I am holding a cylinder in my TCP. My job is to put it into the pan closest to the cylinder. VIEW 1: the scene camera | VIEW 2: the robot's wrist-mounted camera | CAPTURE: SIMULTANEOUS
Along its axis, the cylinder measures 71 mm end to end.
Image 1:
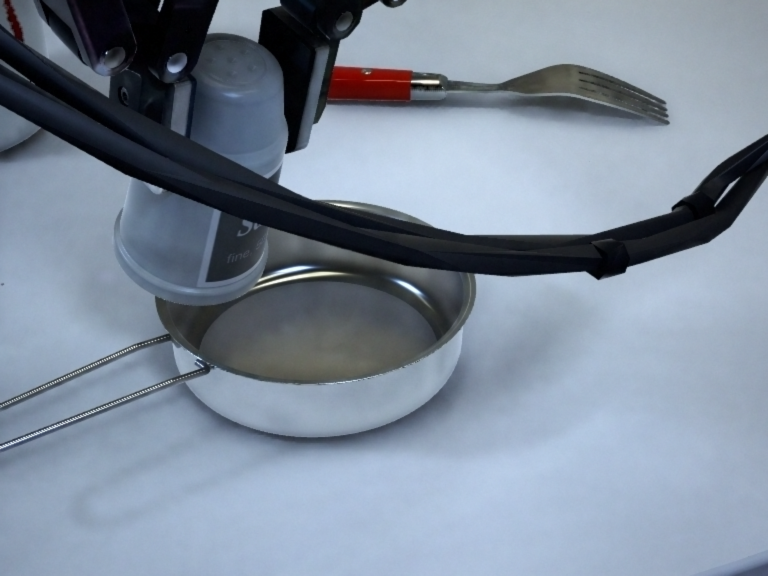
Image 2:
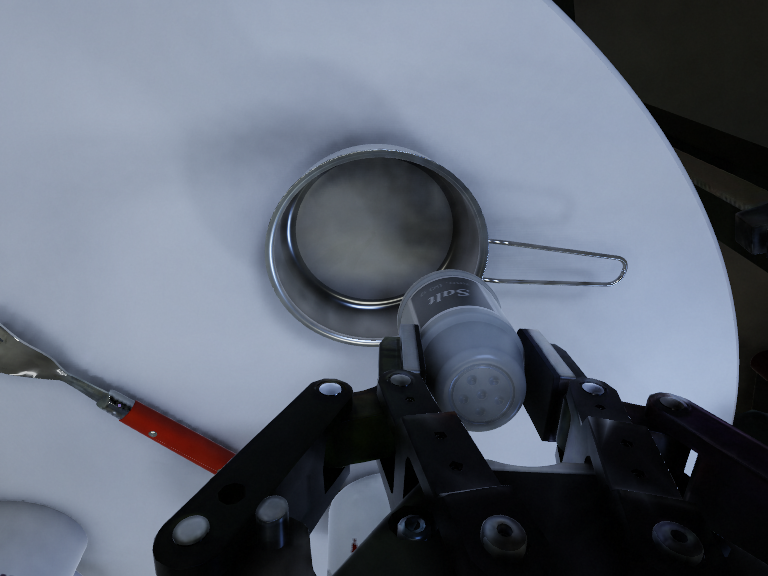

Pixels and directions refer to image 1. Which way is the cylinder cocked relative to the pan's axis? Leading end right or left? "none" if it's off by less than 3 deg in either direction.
Left
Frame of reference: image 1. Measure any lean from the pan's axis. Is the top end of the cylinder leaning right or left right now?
Right
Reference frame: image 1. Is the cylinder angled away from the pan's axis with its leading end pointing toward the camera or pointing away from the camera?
Away
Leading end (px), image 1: (189, 250)
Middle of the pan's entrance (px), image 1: (316, 282)
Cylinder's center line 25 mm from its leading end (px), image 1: (203, 189)
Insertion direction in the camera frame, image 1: [0.00, 0.82, 0.58]
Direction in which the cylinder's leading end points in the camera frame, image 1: [-0.26, 0.67, 0.70]
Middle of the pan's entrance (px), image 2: (378, 261)
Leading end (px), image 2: (448, 319)
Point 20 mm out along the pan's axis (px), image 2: (381, 285)
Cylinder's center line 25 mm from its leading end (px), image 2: (457, 339)
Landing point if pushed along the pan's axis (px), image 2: (442, 299)
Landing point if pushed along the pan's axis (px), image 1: (194, 291)
